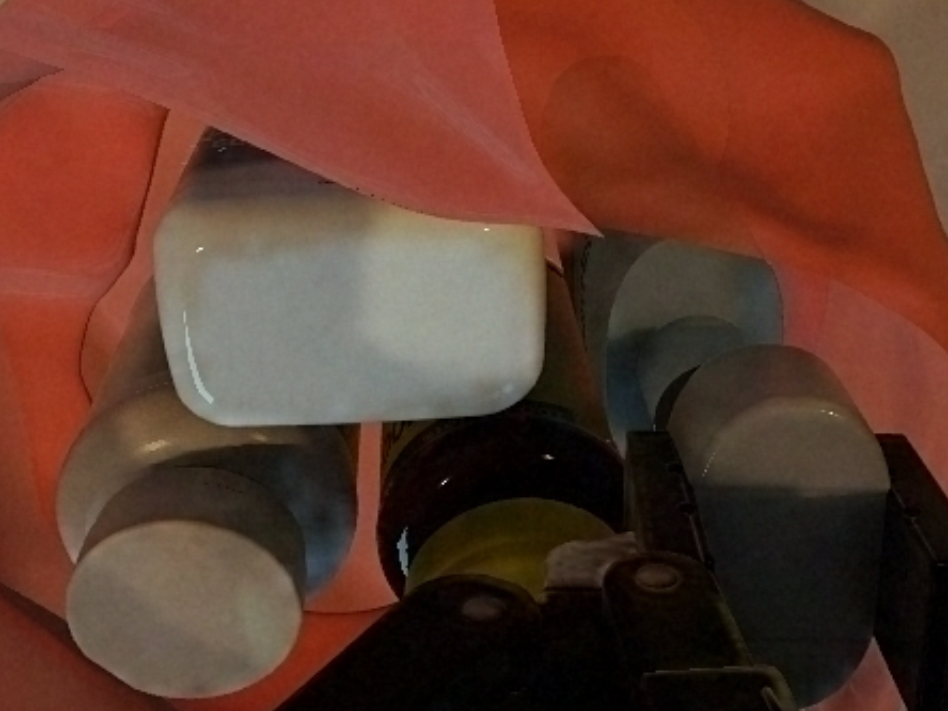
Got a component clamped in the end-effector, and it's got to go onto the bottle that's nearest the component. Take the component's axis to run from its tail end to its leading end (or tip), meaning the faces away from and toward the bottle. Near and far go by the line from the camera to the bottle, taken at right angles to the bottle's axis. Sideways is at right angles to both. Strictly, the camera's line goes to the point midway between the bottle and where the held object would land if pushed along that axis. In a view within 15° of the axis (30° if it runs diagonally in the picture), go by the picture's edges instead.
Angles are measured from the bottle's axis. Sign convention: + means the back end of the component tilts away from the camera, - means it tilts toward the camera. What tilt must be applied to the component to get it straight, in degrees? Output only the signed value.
+11
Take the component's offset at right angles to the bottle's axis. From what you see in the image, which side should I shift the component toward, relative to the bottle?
The left
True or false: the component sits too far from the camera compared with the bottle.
True
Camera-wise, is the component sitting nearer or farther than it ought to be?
farther
